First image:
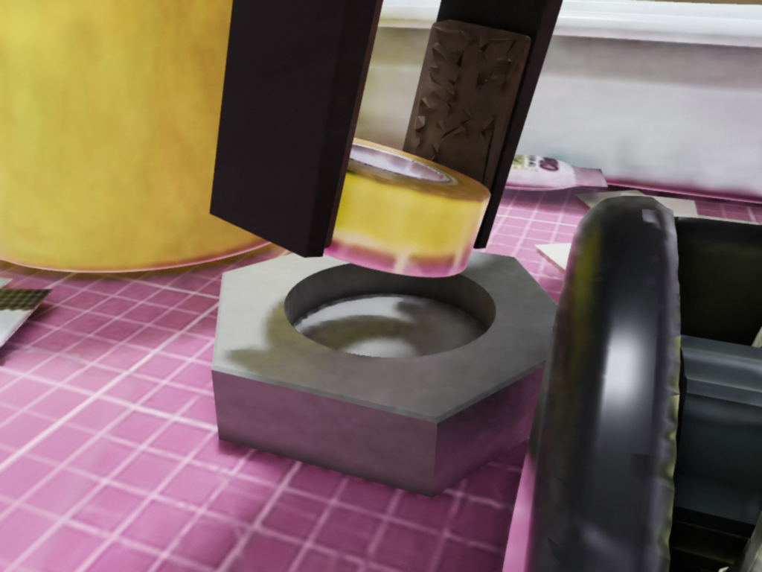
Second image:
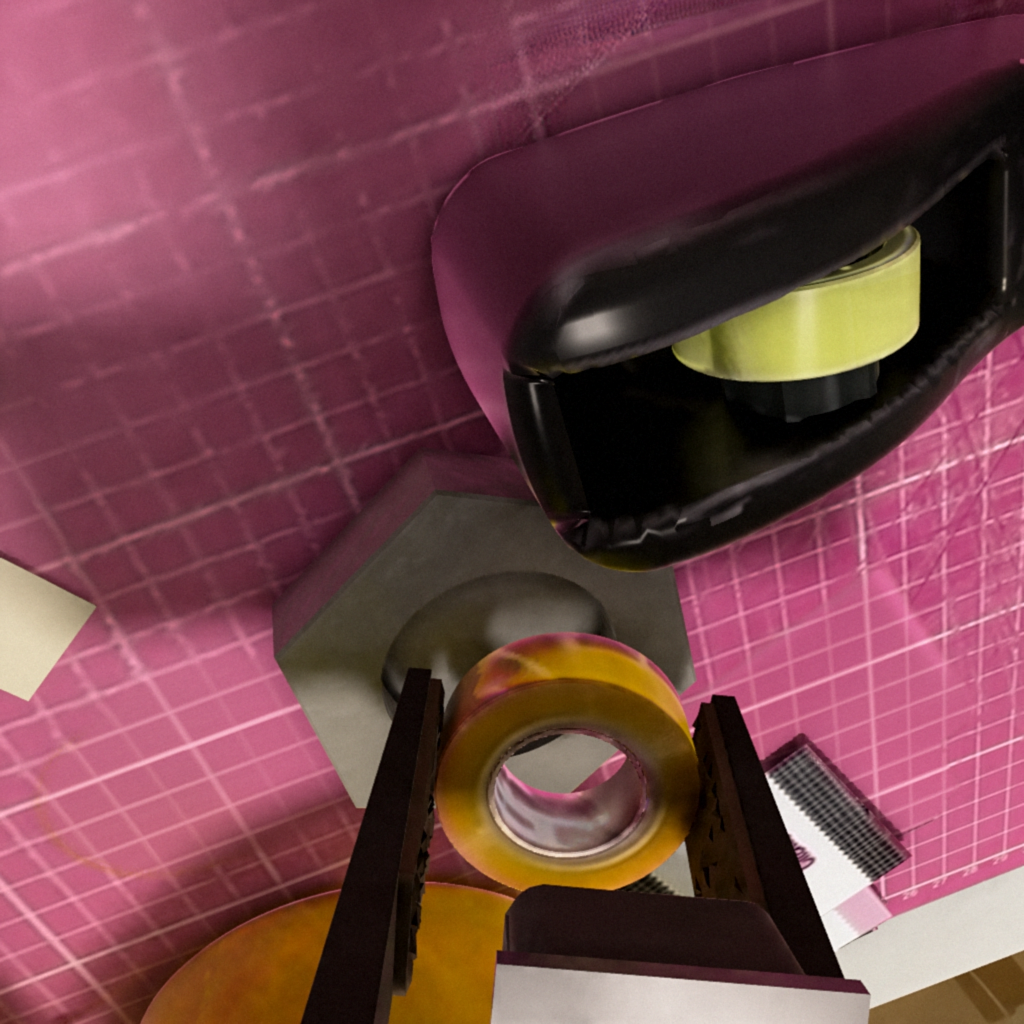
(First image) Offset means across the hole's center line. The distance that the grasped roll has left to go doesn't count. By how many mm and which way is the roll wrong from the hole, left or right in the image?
6.2 mm left

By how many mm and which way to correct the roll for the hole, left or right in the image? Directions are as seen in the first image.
6.2 mm right

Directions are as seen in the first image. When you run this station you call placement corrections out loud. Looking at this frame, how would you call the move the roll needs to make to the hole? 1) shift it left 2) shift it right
2

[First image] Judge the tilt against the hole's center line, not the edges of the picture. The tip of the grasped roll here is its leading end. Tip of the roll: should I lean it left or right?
Right.

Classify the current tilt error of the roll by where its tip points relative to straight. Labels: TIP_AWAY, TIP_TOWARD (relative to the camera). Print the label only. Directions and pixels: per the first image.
TIP_TOWARD

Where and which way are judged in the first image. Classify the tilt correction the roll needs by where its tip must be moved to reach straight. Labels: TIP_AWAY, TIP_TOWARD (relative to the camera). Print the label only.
TIP_AWAY

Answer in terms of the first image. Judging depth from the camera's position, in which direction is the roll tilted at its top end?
Away from the camera's position

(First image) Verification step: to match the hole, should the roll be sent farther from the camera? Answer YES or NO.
YES

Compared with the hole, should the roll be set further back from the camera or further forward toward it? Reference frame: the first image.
Further back
